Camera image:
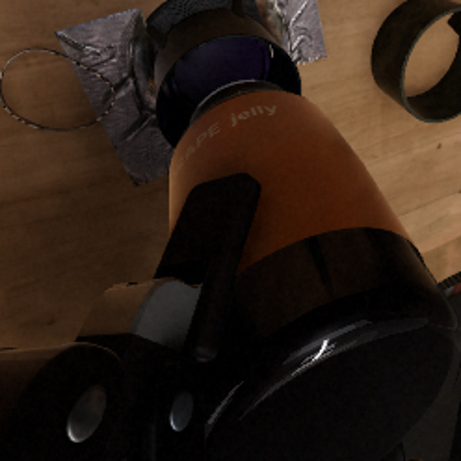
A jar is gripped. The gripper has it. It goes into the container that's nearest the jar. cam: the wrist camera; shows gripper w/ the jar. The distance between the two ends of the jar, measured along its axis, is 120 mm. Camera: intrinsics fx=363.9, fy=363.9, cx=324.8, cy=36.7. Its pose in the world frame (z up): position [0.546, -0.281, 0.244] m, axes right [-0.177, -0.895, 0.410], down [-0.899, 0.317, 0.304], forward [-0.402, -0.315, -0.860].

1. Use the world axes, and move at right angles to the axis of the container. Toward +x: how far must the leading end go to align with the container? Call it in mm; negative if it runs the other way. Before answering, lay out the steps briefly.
Move to the right ≈ 0.1 mm, along [0.07, -1.00, 0.00]
Move further from the camera ≈ -3.4 mm, along [-1.00, -0.07, 0.00]
x: 0.1 × 0.07 + -3.4 × -1.0 = 3.4 mm
So: +3.4

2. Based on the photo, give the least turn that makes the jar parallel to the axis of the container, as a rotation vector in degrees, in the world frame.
[4, 1, 0]

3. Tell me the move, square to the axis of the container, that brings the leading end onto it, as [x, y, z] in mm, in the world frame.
[3.4, 0.2, 0.0]

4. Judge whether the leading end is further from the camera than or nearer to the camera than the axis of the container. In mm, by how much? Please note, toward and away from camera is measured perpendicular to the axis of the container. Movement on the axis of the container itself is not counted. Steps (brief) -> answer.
Leading end at (246, 129), container at (234, 102)
Gap along the axis ≈ 23.7 mm
Pushed straight in, it lands at (236, 107)
Its miss has a component of 5.2 px further from the camera
Scale that way ≈ 1.55 px/mm
Offset = 5.2 / 1.55 = 3.4 mm
So: 3.4 mm further

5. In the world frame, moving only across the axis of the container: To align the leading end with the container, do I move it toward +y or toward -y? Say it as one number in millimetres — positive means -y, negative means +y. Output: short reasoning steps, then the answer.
Move to the right ≈ 0.1 mm, along [0.07, -1.00, 0.00]
Move further from the camera ≈ -3.4 mm, along [-1.00, -0.07, 0.00]
y: 0.1 × -1.0 + -3.4 × -0.07 = 0.1 mm
So: -0.1

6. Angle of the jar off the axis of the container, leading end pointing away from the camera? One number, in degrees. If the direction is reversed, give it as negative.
-1

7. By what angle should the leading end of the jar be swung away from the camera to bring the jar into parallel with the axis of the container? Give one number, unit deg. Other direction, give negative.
+1

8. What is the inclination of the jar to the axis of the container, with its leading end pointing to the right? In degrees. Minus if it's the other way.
+4

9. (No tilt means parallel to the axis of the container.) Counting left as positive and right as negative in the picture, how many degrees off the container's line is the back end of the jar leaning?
4°
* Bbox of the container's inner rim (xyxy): [160, 38, 299, 161]
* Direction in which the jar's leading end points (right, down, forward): [-0.36, -0.34, 0.87]
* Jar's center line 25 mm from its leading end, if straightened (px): (258, 159)
